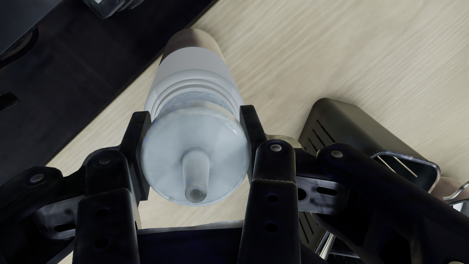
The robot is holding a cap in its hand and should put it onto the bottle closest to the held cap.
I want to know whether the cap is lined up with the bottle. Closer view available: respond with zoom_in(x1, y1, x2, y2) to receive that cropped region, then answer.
zoom_in(60, 44, 280, 264)
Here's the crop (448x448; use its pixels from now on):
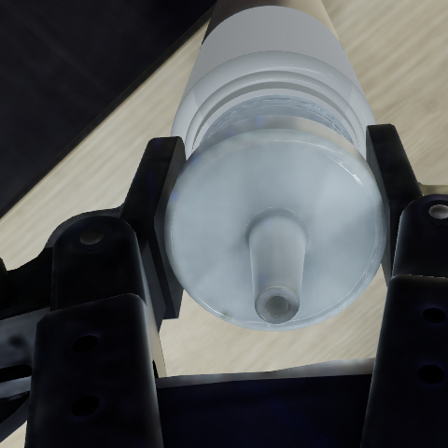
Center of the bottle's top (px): [278, 181]
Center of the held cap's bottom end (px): [278, 214]
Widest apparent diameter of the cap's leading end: 209 px
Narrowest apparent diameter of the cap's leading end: 190 px
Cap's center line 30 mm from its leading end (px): [277, 293]
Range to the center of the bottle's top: 13.4 cm
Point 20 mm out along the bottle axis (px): [280, 229]
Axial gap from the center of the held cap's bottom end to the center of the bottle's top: 14.2 mm
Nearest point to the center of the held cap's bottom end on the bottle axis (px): [279, 214]
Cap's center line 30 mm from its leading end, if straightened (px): [282, 313]
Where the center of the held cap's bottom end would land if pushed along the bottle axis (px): [276, 182]
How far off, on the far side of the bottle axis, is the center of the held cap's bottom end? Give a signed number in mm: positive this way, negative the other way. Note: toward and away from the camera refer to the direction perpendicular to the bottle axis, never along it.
0.2
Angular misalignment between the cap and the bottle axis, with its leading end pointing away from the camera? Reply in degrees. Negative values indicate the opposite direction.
7
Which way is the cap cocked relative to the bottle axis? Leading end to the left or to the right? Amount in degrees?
Right, 1°
